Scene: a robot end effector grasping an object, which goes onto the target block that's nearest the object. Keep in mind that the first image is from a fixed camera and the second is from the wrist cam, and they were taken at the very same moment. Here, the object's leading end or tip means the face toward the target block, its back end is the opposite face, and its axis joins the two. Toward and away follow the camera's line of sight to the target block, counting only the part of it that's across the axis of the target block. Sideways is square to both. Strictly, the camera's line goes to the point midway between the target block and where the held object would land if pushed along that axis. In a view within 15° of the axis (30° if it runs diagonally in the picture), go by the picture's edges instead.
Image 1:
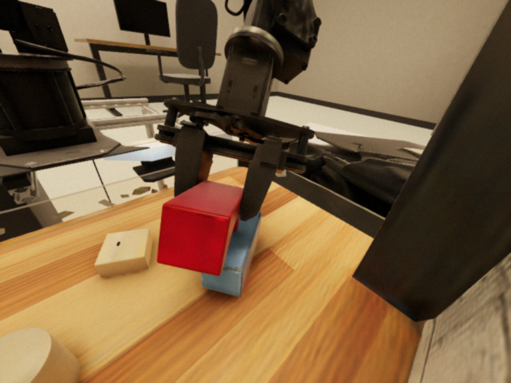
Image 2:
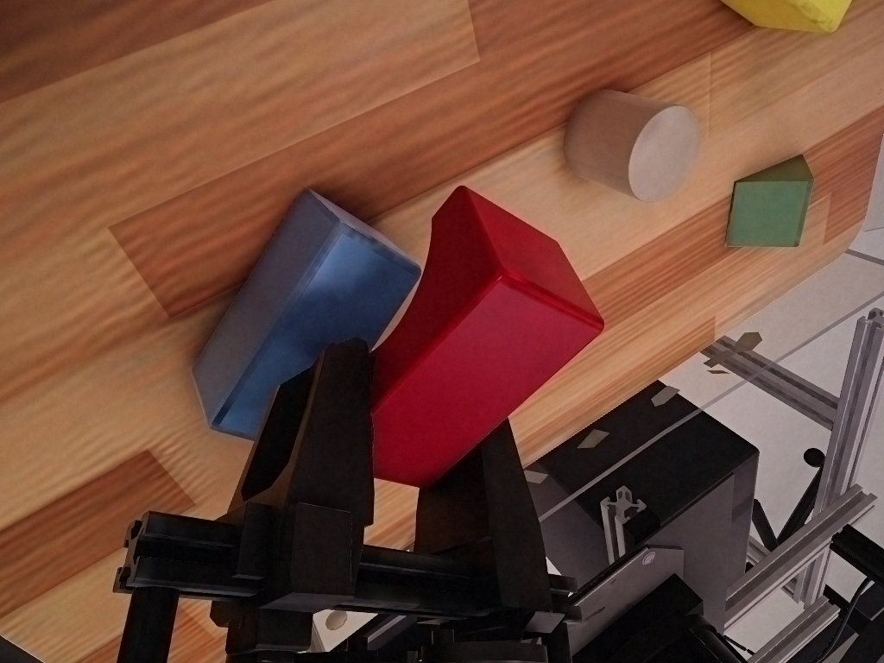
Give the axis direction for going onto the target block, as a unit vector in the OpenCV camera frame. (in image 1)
[-0.08, 0.84, 0.54]
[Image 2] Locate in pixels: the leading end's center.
[427, 304]
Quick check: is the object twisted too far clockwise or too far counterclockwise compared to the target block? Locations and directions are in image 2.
counterclockwise
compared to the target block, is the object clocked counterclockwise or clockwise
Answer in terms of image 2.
counterclockwise
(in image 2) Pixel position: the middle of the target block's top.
[320, 349]
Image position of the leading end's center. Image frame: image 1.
[207, 241]
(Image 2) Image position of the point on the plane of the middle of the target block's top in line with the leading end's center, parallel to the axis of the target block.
[404, 283]
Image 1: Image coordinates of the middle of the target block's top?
[235, 231]
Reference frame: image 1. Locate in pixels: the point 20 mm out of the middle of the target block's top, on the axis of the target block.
[236, 210]
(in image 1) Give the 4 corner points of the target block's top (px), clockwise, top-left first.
[230, 204], [262, 211], [242, 271], [198, 260]
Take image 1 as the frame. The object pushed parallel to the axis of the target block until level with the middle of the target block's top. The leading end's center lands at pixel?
[208, 255]
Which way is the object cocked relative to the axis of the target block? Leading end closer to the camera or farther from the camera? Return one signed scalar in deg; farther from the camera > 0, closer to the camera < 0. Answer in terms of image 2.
-4
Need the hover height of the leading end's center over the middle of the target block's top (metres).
0.012 m
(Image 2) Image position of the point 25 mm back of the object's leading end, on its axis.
[451, 384]
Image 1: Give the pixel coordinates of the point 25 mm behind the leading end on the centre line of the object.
[213, 201]
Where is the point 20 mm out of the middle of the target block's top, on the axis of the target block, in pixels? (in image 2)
[349, 392]
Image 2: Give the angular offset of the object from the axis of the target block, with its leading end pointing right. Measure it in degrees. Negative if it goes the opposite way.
20
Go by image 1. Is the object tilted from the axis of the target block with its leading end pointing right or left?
Left
